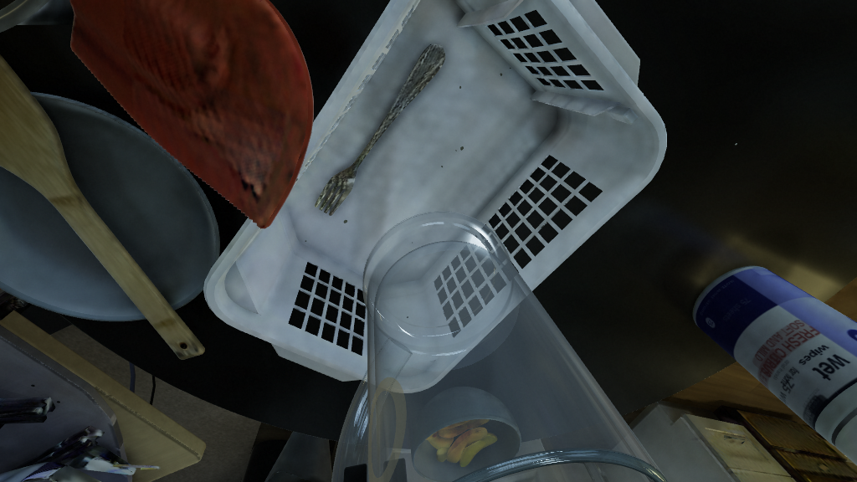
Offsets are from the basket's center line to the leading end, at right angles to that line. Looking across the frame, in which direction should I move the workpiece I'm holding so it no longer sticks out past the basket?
To the right.

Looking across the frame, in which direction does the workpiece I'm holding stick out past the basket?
To the left.

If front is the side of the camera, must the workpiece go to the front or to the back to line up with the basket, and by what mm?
To the front, 23.8 mm.

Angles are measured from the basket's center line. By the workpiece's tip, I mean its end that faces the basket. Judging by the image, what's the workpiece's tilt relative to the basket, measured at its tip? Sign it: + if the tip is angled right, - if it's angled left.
-2°

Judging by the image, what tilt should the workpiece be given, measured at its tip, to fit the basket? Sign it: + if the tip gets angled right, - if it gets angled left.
2°

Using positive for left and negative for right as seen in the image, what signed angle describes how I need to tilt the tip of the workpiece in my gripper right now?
-2°

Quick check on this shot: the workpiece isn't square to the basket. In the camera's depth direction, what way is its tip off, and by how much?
Away from the camera, 4°

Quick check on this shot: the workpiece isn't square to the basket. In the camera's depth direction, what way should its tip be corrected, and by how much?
Toward the camera, 4°
